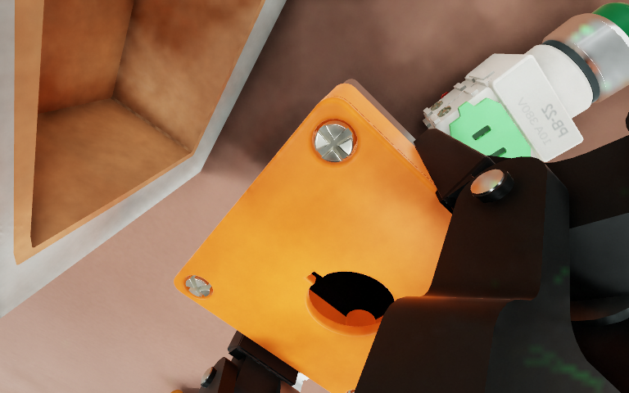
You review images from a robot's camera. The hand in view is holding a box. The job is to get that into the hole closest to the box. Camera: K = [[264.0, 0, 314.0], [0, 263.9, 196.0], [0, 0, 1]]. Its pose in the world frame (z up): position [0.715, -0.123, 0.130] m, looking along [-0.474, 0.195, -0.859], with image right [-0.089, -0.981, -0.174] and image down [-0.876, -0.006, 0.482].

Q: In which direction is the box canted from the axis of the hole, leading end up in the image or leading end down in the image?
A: Up
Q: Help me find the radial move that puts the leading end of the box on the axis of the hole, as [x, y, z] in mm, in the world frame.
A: [0.9, -0.8, 9.4]
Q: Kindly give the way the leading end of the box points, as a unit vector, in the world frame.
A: [0.71, 0.70, -0.02]
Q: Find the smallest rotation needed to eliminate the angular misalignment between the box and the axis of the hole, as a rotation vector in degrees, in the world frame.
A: [1, -1, 5]
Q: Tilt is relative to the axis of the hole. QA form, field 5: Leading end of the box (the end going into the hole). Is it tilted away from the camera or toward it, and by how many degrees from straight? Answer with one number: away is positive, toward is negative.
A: -2°
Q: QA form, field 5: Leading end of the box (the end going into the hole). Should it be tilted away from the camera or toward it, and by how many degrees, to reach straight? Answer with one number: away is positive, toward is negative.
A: 2°
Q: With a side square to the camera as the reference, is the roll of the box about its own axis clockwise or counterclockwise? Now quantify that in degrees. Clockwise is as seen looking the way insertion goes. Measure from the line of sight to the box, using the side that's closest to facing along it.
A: Counterclockwise, 28°
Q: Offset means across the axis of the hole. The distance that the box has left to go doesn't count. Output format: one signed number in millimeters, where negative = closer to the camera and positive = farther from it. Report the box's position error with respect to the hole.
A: 8.8
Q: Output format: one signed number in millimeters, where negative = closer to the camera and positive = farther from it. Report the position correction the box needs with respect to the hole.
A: -8.8
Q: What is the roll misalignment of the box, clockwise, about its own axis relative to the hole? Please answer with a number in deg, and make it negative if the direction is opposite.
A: 1
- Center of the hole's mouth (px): [165, 101]
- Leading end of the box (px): [272, 162]
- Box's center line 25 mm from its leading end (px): [327, 208]
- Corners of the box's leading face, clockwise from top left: [327, 91], [349, 72], [254, 186], [169, 283]
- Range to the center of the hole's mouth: 9.1 cm
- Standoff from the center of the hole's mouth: 34.1 mm
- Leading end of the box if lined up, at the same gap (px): [264, 171]
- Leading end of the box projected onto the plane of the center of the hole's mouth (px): [183, 99]
